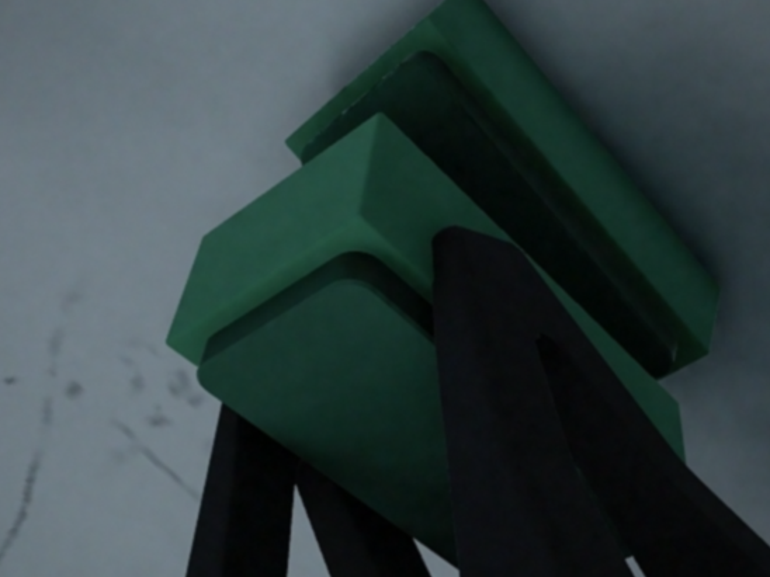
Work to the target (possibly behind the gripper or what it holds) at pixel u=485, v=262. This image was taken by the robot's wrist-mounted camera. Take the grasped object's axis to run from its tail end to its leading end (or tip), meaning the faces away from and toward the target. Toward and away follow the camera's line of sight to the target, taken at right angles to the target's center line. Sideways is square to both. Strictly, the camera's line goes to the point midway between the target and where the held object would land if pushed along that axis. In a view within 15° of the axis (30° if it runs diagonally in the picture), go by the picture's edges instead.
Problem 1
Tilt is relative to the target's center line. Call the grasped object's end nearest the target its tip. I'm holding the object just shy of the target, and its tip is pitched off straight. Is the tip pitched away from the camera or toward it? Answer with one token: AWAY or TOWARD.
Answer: TOWARD
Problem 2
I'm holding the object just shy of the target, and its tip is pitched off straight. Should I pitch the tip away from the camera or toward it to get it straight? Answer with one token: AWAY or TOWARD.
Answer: AWAY
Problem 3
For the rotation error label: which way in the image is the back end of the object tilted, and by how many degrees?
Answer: Right, 17°
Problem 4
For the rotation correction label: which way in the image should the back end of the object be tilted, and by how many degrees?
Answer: Left, 17°
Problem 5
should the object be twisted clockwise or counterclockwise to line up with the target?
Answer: counterclockwise
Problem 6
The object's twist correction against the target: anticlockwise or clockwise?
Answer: The twist correction is anticlockwise.
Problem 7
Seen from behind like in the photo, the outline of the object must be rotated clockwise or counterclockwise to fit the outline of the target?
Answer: counterclockwise
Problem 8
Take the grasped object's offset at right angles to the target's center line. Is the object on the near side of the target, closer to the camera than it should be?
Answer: No
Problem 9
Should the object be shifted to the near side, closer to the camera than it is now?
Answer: Yes
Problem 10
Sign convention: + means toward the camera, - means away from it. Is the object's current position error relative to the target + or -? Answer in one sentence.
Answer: The error is -.
